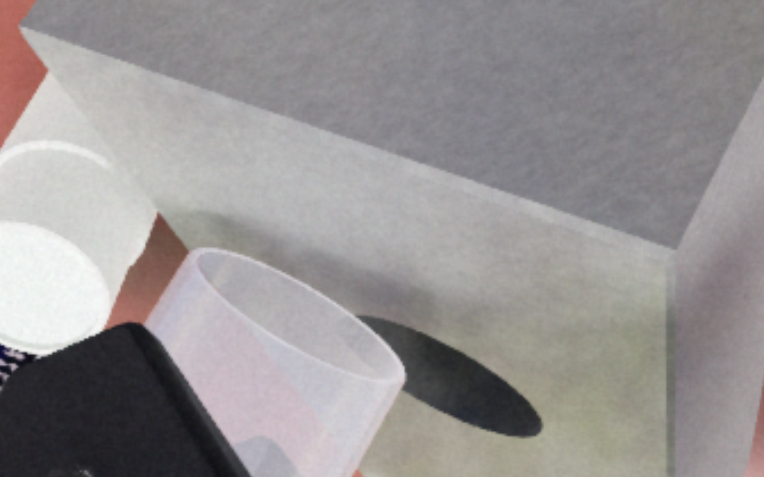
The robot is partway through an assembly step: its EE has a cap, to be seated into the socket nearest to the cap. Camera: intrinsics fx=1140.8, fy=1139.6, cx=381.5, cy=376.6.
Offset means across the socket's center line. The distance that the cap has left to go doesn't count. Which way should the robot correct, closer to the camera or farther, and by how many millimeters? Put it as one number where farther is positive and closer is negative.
+12 mm
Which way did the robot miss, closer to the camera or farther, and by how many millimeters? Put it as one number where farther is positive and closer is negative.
-12 mm
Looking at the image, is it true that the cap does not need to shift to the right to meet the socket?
No
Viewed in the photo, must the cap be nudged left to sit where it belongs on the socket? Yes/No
No
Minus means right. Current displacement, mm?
16 mm
